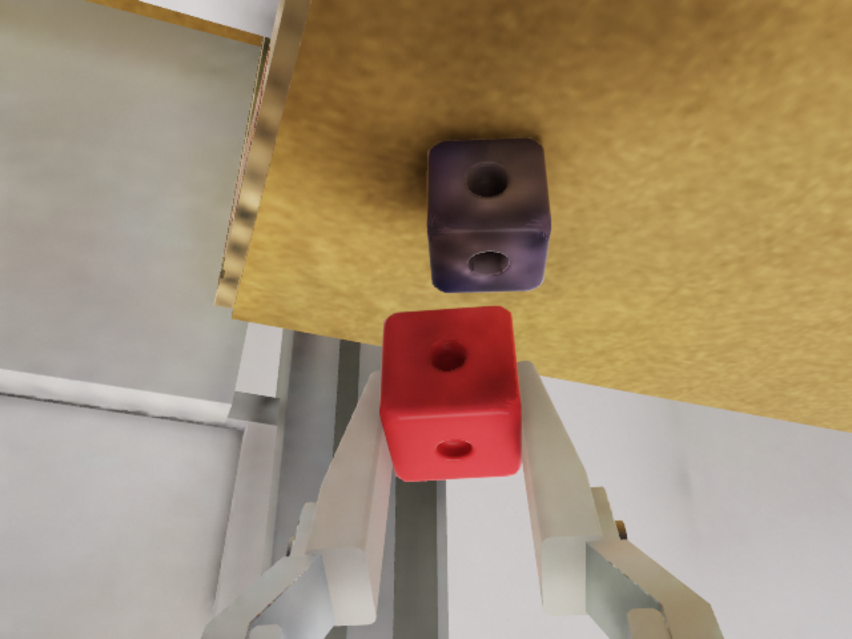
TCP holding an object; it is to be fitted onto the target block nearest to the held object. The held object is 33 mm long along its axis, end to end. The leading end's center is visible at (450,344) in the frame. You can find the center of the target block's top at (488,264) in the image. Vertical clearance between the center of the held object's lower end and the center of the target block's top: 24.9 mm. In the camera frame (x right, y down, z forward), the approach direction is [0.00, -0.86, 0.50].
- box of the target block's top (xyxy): [428, 228, 551, 296]
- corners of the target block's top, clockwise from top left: (428,232), (551,228), (541,293), (434,296)
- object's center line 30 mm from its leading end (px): (454,438)
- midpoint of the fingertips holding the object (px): (453,393)
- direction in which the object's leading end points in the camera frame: [0.00, -0.76, 0.65]
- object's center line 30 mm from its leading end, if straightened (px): (452,448)
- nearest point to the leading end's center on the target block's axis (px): (492,340)
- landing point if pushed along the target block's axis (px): (449,269)
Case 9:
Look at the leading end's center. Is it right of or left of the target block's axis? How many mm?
left, 11.4 mm
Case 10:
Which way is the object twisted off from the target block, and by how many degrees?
Counterclockwise, 2°
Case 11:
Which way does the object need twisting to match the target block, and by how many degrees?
Clockwise, 2°
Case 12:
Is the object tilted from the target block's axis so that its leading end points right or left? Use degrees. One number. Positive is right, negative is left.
-1
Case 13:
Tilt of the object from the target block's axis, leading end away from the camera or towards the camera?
away
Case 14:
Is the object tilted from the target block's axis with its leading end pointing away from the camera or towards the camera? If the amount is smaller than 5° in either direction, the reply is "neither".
away
